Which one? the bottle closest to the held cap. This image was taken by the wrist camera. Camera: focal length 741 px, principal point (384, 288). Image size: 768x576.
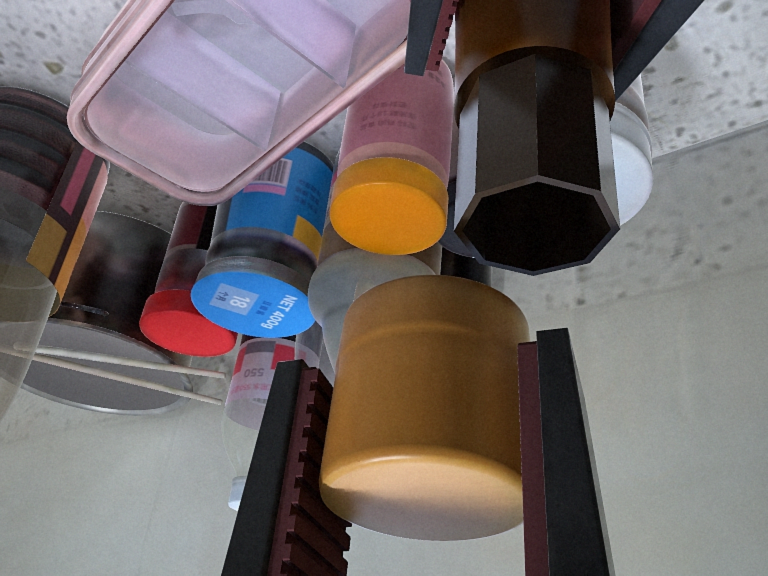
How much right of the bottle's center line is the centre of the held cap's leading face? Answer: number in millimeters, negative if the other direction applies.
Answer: -17.0
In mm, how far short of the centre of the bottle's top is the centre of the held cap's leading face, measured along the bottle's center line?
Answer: 14.9 mm
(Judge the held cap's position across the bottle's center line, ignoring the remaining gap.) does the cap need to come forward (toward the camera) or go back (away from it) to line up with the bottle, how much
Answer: forward, 10.4 mm
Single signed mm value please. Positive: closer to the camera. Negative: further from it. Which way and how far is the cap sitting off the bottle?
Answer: -10.4
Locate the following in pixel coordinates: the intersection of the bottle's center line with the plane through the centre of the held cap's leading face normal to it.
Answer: (536, 303)
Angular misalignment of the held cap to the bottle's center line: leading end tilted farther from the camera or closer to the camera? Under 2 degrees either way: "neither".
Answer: farther
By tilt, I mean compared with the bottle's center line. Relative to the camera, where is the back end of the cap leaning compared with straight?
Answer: Toward the camera
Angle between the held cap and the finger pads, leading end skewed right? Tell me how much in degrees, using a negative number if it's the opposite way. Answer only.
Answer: -0.1
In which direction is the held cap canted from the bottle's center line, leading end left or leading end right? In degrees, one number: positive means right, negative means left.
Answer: -1.3
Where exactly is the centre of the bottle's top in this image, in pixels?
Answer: (535, 231)
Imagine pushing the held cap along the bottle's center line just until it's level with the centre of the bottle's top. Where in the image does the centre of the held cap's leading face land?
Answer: (439, 262)
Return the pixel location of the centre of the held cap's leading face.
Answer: (435, 331)
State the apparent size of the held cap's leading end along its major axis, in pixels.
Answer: 186
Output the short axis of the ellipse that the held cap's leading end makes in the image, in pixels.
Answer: 106
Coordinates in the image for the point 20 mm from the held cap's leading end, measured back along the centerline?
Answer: (430, 432)
